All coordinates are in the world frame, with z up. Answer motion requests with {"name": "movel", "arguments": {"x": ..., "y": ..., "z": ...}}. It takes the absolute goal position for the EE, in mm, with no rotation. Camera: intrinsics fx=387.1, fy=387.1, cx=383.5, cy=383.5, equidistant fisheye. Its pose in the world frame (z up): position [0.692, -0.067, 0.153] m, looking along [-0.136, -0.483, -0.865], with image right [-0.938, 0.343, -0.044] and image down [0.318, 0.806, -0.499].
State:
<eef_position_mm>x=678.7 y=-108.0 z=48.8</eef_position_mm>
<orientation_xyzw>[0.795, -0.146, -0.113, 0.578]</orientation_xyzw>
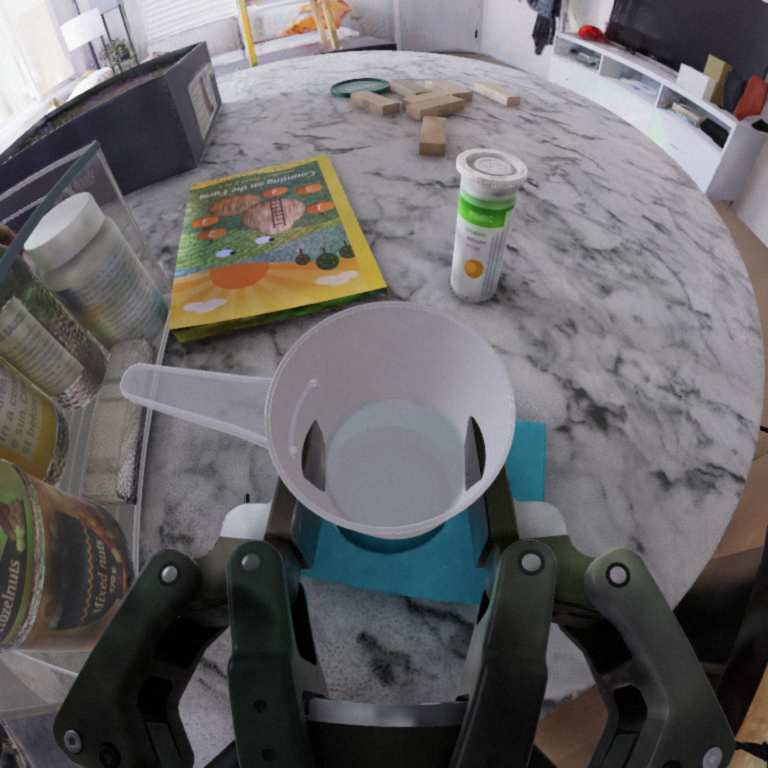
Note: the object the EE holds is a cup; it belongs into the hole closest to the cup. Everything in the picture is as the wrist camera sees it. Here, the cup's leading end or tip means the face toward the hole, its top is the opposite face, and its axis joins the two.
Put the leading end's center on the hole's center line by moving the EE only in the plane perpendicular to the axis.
{"name": "movel", "arguments": {"x": 681.1, "y": -109.5, "z": 48.8}}
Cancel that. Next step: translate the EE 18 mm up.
{"name": "movel", "arguments": {"x": 678.7, "y": -108.0, "z": 66.8}}
